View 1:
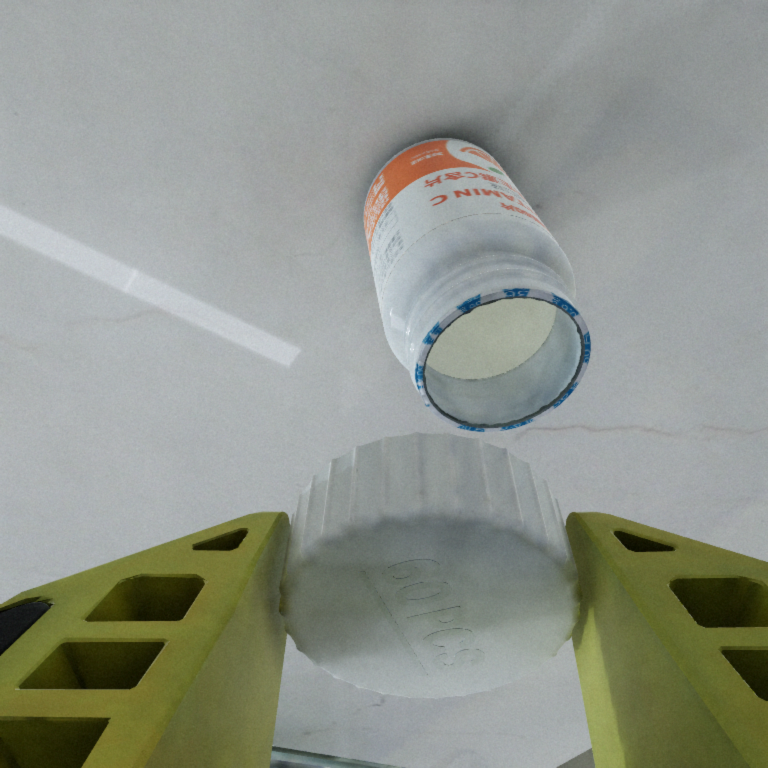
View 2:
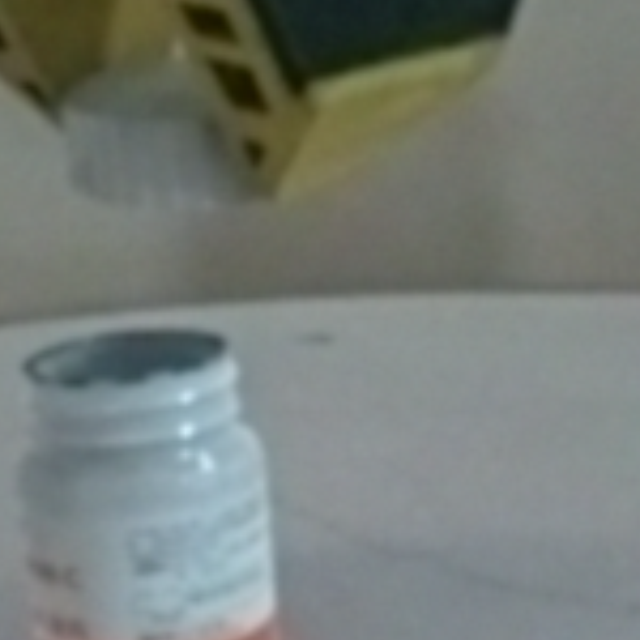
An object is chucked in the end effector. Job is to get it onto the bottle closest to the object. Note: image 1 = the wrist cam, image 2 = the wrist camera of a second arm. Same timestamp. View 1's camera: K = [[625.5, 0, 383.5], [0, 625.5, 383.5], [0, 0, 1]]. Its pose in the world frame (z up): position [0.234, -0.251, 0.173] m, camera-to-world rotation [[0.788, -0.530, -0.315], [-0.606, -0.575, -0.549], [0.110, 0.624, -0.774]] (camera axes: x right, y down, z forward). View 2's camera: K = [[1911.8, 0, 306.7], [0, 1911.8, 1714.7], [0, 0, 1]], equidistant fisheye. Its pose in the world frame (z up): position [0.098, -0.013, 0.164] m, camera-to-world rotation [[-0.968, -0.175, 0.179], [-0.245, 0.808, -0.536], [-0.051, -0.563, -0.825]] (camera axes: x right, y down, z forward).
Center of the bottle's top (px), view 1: (504, 367)
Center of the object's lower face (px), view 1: (425, 535)
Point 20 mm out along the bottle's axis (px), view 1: (533, 437)
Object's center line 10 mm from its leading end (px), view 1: (427, 588)
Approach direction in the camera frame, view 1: [-0.11, -0.62, 0.77]
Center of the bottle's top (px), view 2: (125, 353)
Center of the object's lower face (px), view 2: (206, 169)
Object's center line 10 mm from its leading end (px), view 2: (201, 113)
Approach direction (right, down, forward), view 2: [0.05, 0.56, 0.82]
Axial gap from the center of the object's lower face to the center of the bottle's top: 35.1 mm
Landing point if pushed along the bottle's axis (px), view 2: (222, 365)
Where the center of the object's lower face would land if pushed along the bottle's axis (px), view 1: (397, 393)
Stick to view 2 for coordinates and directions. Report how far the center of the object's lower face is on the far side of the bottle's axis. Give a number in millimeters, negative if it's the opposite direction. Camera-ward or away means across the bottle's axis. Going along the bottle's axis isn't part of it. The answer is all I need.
-15.3
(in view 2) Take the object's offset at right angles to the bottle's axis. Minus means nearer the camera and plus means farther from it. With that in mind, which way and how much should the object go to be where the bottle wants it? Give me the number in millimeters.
+15.3 mm
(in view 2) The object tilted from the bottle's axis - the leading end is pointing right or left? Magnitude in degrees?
0°
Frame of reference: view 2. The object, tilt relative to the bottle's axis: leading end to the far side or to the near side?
Far side
